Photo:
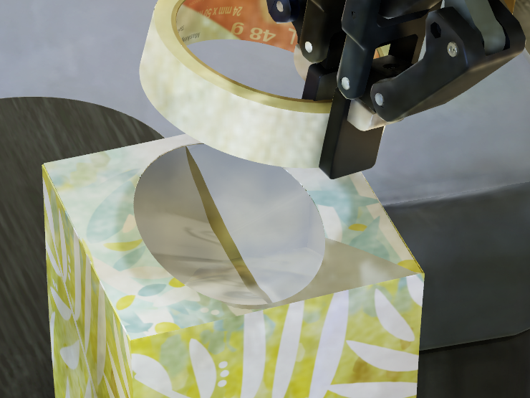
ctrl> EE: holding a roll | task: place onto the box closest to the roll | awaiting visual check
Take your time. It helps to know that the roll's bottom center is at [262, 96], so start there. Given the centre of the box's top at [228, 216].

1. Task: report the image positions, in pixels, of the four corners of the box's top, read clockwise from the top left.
[43, 160], [317, 104], [424, 275], [129, 341]
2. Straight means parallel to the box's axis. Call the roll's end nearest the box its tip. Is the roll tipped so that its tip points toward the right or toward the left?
Its tip points toward the left.
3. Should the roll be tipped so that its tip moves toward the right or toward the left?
Its tip should move toward the right.
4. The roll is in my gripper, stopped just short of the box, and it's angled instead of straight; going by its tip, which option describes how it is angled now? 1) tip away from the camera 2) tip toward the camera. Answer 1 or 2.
2
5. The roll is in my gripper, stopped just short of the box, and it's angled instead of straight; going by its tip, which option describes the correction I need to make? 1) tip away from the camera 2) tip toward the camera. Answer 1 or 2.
1
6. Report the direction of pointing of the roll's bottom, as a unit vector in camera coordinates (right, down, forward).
[-0.24, 0.80, 0.55]
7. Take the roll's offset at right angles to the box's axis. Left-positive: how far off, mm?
-13 mm
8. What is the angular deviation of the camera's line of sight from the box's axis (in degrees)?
52
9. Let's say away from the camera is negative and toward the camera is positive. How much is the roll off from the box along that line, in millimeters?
-24 mm
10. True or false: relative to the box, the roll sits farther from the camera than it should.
True
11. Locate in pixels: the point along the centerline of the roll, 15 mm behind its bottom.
[272, 62]
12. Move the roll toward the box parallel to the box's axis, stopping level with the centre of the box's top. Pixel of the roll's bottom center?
[262, 177]
